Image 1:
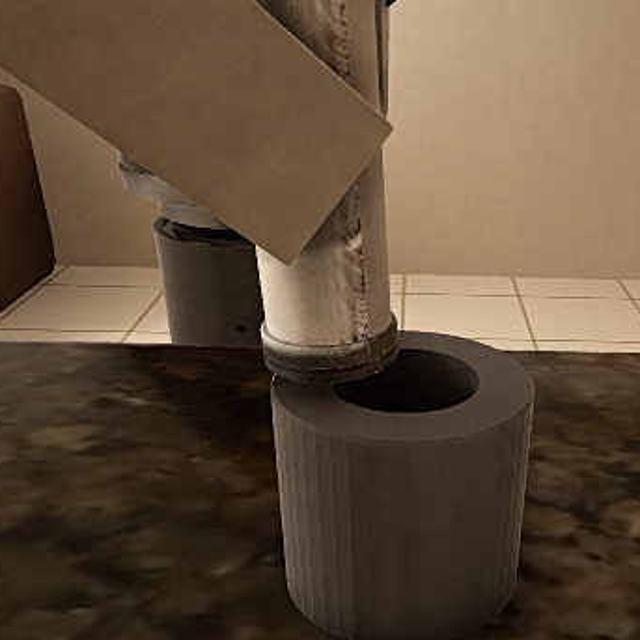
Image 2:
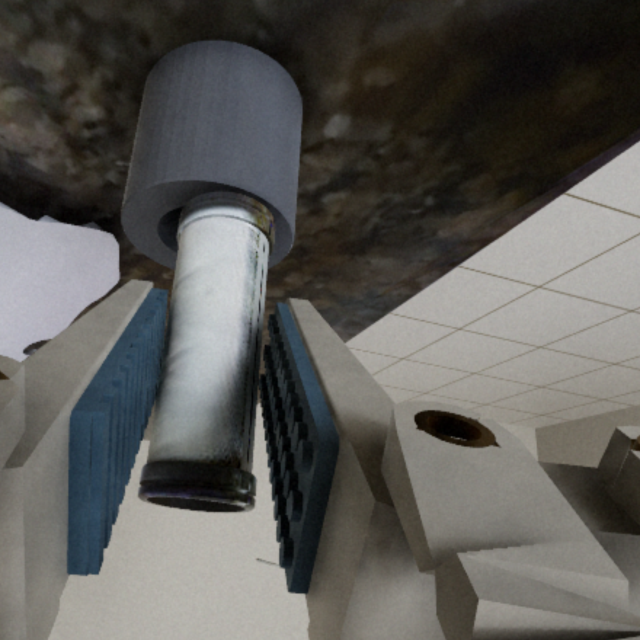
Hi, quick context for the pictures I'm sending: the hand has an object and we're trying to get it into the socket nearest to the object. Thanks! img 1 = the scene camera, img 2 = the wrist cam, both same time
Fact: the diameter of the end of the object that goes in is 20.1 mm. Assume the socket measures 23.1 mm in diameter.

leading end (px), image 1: (333, 356)
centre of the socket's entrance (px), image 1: (404, 378)
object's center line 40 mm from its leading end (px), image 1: (304, 65)
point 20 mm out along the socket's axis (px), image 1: (405, 247)
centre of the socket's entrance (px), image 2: (207, 236)
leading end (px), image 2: (227, 222)
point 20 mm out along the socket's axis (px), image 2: (197, 315)
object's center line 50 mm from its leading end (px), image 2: (202, 455)
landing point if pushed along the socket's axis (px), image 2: (228, 212)
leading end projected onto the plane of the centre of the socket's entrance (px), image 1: (333, 371)

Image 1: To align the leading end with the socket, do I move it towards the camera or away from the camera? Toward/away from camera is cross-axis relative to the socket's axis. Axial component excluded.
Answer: towards

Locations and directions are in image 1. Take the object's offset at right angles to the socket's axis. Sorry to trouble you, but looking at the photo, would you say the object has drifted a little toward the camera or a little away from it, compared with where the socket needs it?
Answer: away

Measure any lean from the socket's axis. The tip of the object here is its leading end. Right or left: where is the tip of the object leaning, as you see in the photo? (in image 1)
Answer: right
